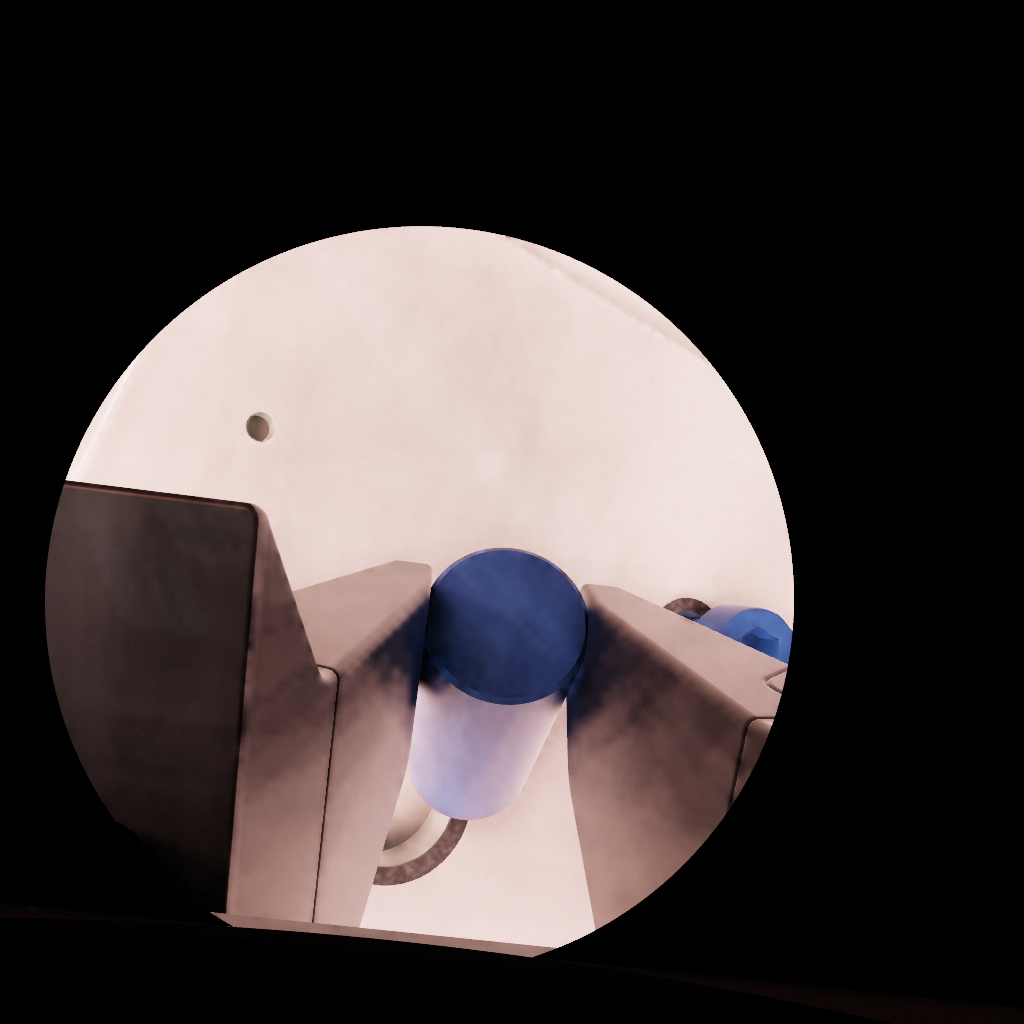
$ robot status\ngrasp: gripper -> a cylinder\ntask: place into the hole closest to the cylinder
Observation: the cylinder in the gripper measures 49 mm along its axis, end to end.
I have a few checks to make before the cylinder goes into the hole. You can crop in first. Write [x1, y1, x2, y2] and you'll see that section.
[200, 464, 760, 1024]
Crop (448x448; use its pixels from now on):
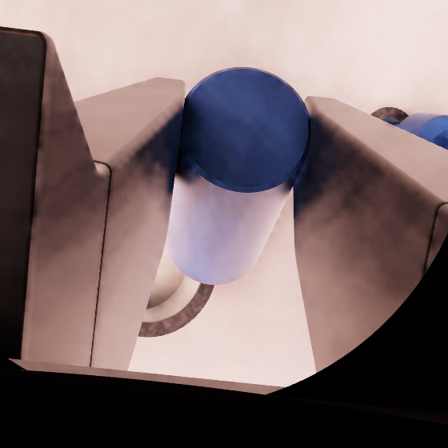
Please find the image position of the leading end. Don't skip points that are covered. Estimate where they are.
[214, 236]
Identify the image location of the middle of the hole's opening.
[155, 270]
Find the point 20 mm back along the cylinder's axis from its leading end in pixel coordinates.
[225, 200]
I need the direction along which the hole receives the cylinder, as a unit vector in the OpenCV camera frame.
[-0.38, 0.01, 0.92]
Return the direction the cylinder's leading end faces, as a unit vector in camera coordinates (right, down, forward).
[-0.11, 0.45, 0.89]
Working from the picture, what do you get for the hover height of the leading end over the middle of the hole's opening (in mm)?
6.6
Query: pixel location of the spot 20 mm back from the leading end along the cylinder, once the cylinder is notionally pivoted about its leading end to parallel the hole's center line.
[262, 262]
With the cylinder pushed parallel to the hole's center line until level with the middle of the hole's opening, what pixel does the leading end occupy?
[201, 229]
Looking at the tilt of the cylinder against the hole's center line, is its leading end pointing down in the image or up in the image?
down
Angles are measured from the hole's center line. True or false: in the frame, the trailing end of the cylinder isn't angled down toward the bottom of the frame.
True
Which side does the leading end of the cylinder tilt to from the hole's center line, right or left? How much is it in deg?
14° right
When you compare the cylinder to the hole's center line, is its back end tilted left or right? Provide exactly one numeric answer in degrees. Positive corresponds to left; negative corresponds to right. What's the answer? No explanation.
14
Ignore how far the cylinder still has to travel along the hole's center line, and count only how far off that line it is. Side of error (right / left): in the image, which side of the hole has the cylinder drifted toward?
Right
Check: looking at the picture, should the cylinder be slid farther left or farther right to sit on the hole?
Farther left
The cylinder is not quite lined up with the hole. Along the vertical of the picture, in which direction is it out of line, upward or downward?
Upward
